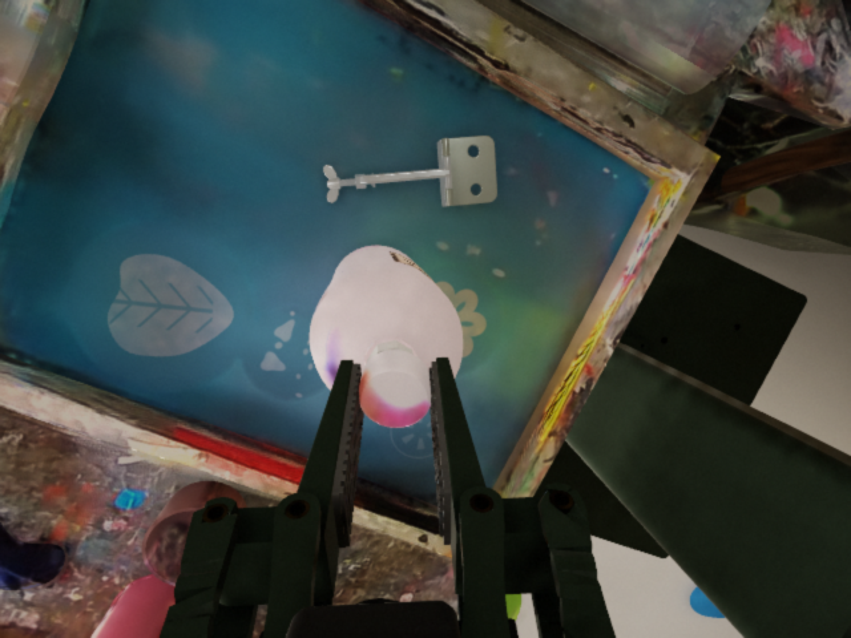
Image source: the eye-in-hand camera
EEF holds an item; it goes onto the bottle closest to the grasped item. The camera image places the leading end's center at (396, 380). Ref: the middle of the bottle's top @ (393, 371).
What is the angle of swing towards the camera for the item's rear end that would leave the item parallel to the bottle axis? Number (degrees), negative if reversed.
7
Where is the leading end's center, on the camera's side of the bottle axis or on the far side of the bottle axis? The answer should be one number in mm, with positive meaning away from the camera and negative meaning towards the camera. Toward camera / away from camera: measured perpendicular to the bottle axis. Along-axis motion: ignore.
-2.1
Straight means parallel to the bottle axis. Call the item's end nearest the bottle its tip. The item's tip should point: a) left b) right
a
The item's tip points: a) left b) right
b
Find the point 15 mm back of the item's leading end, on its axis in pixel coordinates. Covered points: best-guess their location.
(395, 398)
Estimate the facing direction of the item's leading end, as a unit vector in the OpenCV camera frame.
[-0.04, -0.34, 0.94]
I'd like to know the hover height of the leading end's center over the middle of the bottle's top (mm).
17.4 mm
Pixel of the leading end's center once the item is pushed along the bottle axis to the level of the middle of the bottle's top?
(393, 367)
